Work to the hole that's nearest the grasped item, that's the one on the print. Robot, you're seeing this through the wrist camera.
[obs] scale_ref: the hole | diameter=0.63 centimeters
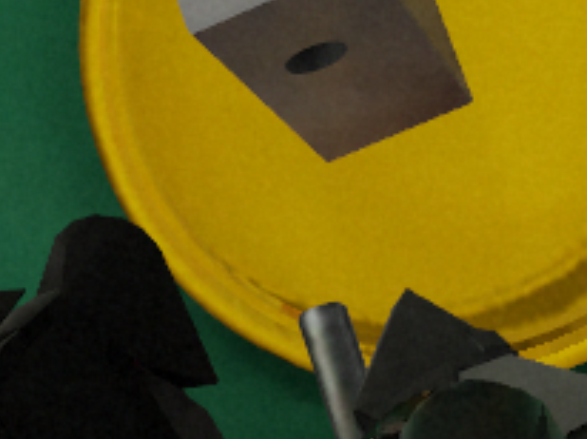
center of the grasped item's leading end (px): [319, 308]
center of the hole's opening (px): [316, 57]
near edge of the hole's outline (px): [312, 45]
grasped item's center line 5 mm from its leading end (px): [336, 358]
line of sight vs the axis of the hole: 68°
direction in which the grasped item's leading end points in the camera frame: [-0.31, -0.93, 0.19]
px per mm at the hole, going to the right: 10.4

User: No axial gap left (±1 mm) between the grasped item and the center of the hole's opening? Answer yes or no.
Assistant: no
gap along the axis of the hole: 23.1 mm
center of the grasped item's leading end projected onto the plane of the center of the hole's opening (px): [246, 91]

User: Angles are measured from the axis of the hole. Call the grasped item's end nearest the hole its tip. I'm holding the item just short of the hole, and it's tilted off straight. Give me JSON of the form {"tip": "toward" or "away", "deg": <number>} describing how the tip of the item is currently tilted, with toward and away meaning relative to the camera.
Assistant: {"tip": "toward", "deg": 7}

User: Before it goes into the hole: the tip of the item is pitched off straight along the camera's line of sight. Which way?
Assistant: Toward the lens

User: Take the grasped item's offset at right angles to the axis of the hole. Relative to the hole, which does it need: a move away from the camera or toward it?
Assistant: toward

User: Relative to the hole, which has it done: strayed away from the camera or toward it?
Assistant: away

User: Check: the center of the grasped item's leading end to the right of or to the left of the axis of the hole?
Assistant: left

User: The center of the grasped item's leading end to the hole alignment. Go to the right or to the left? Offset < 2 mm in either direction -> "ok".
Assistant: right
